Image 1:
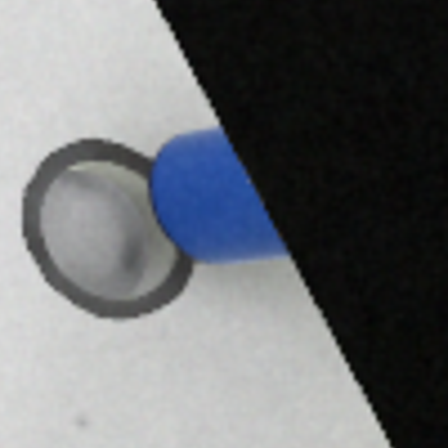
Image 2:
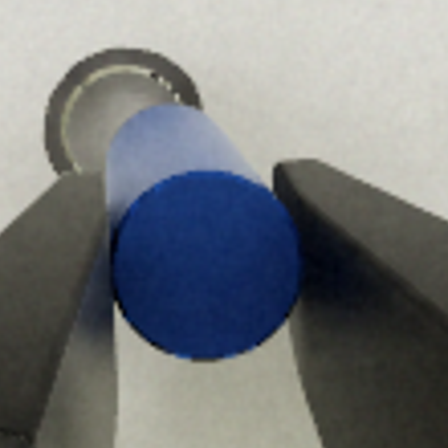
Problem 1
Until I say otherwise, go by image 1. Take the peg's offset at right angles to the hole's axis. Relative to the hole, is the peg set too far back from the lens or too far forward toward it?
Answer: Too far back from the lens, 8 mm.
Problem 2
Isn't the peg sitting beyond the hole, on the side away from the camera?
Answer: Yes
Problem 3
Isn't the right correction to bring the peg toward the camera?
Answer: Yes
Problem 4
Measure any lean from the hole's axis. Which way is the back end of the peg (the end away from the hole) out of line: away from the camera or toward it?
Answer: Away from the camera
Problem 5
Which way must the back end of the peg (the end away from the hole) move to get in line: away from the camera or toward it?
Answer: Toward it
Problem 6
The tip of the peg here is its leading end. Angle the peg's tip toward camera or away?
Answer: away
